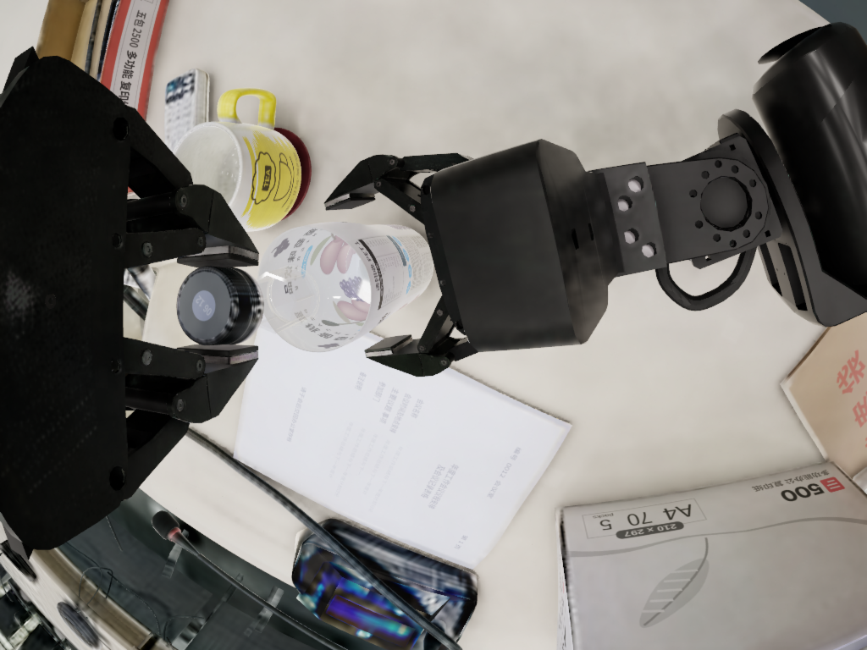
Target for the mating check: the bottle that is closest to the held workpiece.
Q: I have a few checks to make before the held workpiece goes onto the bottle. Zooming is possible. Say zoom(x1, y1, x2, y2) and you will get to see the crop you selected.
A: zoom(180, 240, 330, 390)
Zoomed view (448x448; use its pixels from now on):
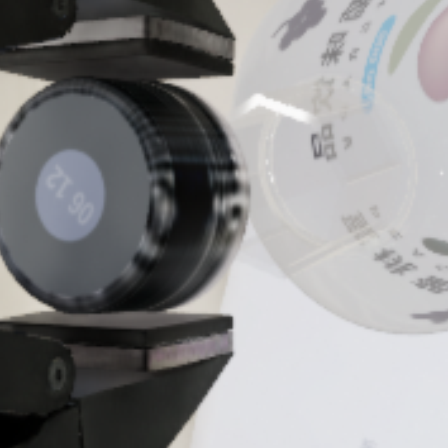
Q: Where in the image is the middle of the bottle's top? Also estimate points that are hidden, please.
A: [269, 188]
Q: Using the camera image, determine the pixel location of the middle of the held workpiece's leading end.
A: [155, 196]
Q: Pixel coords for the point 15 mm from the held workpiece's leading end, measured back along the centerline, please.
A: [93, 195]
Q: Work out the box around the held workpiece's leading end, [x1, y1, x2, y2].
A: [67, 83, 251, 310]
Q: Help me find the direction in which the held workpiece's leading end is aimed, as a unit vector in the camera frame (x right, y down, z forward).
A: [0.11, -0.03, 0.99]
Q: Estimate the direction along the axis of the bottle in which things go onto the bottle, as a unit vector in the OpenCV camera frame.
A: [0.20, -0.23, 0.95]
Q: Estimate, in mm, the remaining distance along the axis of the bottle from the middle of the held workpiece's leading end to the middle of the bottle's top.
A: 8.8 mm
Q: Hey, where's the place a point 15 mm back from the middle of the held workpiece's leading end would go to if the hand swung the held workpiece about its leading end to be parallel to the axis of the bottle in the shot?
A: [86, 218]
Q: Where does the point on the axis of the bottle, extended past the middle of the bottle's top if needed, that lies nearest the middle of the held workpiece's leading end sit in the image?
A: [234, 199]
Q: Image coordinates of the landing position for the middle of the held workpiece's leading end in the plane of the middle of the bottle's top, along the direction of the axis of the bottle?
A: [191, 184]
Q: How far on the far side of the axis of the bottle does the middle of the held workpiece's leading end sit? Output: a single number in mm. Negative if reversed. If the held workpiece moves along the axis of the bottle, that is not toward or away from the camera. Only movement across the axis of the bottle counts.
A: 13.4
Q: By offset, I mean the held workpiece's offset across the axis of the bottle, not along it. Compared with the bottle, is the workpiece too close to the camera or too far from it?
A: Too far
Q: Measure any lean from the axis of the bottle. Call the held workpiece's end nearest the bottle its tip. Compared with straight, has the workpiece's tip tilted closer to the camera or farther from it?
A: Farther from the camera.
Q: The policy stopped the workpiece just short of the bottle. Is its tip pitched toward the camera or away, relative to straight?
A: Its tip is pitched away from the camera.
